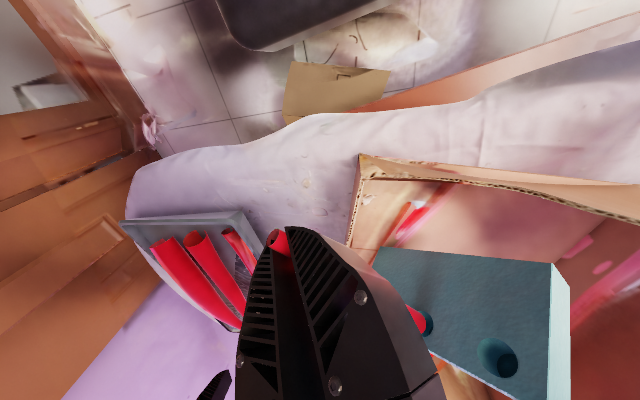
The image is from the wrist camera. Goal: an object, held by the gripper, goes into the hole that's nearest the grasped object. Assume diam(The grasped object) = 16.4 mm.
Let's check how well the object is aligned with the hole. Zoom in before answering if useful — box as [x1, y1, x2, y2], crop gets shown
[350, 280, 450, 380]
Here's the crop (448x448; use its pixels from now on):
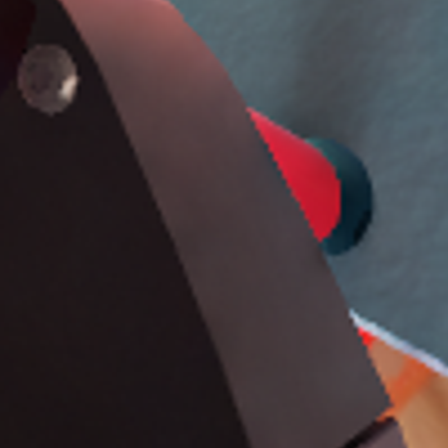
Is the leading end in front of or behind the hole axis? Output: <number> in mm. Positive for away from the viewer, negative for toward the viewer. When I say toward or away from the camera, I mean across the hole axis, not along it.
+1.9
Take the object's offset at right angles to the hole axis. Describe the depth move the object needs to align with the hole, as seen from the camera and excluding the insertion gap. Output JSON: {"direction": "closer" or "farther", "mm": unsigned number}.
{"direction": "closer", "mm": 1.9}
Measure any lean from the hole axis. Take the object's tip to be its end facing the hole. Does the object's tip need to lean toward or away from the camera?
It needs to lean toward the camera.
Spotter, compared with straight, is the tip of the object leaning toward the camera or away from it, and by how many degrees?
Away from the camera, 8°
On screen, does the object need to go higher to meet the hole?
Yes
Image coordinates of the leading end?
[291, 191]
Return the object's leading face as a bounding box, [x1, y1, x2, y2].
[244, 137, 340, 247]
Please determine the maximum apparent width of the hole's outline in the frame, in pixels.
121 px
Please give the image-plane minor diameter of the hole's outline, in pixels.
102 px
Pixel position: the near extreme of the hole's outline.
[369, 228]
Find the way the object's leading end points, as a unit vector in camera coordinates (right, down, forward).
[0.69, 0.57, 0.45]
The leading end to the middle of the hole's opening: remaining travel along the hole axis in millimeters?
3.9 mm
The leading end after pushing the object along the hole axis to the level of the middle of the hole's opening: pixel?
[304, 200]
